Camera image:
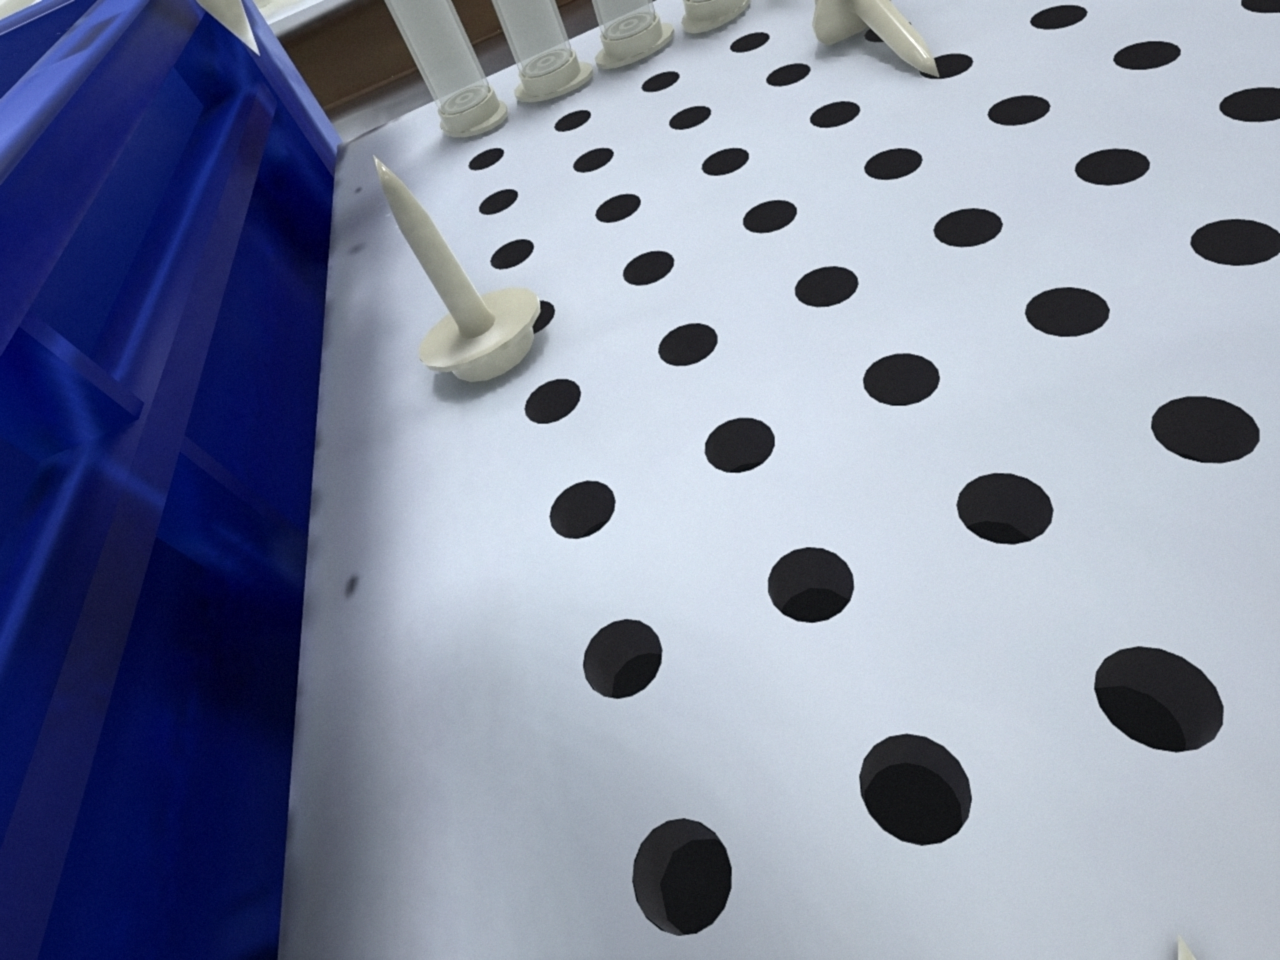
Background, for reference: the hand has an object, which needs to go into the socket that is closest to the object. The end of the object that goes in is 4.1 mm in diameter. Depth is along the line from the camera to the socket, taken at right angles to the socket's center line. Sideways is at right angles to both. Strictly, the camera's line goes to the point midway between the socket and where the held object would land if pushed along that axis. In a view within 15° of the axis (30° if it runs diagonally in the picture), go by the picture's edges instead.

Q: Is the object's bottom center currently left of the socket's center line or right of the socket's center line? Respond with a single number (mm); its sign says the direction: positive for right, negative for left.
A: -2.5

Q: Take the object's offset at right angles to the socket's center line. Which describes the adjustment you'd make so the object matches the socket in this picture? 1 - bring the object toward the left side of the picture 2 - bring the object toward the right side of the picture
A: 2

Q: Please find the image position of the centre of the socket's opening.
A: (582, 508)

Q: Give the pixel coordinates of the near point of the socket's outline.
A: (597, 532)

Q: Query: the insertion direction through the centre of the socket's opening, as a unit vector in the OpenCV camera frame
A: [0.28, 0.58, 0.76]

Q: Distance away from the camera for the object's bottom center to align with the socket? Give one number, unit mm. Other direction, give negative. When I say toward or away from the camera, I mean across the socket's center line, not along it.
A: -9.9

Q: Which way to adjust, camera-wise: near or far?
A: Near.

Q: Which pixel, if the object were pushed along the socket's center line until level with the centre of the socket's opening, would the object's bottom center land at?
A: (541, 477)

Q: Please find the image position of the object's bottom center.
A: (260, 56)

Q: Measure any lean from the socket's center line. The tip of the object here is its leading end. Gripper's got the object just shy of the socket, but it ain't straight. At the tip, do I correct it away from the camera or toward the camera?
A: Toward

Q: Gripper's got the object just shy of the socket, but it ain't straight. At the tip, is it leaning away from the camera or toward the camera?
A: Away

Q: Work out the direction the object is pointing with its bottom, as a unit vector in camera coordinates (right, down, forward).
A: [0.18, 0.43, 0.89]

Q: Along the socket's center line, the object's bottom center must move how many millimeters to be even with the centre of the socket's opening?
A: 61.8 mm

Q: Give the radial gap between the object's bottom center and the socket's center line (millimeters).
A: 10.2 mm
